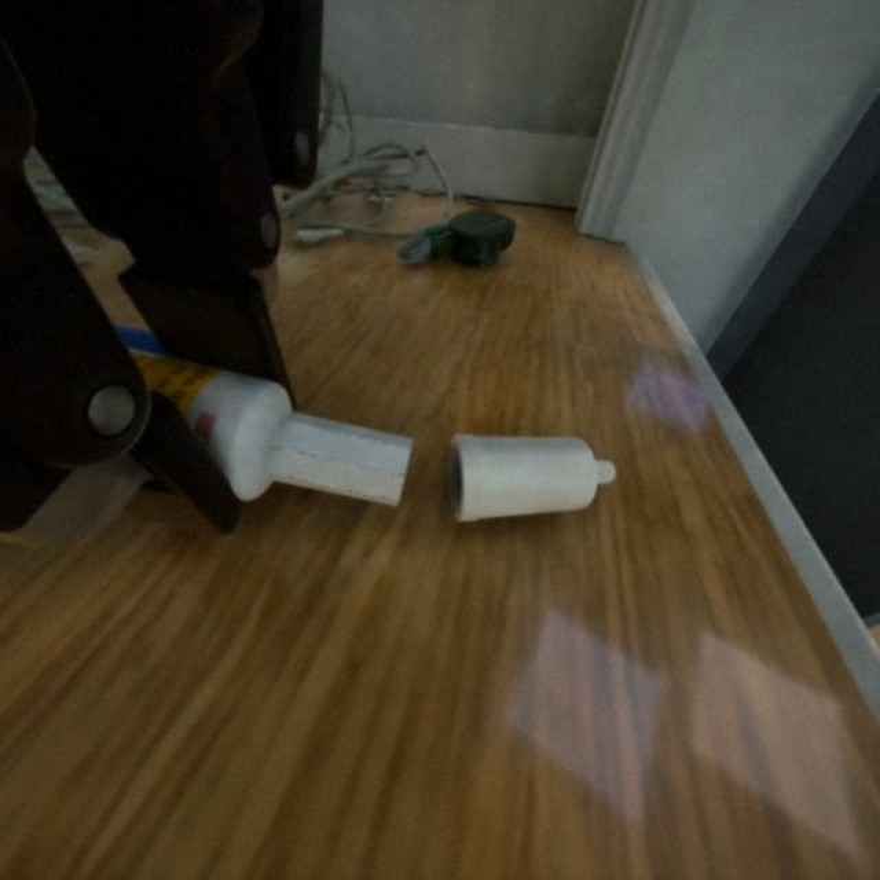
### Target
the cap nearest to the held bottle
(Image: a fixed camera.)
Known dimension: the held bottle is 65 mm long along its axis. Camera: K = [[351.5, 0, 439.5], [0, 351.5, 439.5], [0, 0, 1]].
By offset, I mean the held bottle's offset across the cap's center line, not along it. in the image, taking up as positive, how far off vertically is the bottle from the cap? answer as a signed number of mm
+2 mm
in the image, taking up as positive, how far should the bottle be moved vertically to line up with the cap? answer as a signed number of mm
-2 mm
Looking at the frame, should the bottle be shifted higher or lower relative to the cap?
Lower
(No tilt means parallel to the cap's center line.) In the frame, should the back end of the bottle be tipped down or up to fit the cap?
down
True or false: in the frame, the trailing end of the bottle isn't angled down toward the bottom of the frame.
True
